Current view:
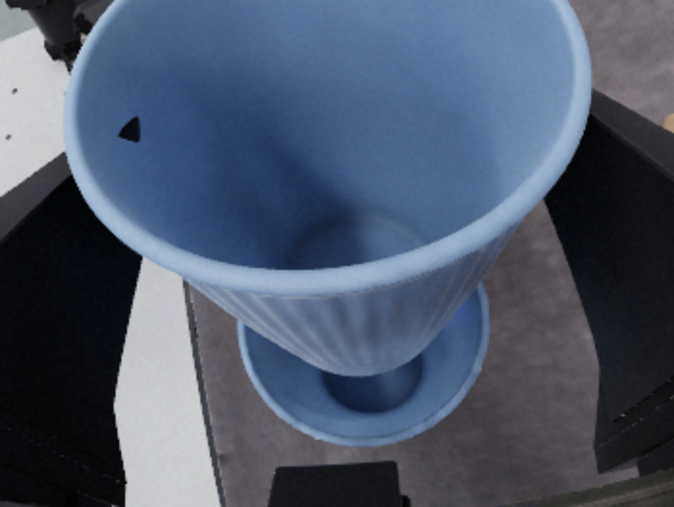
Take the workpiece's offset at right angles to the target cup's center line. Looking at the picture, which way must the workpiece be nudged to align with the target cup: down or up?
Down
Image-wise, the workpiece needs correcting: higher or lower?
Lower
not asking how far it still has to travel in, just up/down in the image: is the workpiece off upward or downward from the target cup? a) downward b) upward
b
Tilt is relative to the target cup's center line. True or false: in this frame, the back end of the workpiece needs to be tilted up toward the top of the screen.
False
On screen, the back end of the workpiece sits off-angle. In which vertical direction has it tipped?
Up
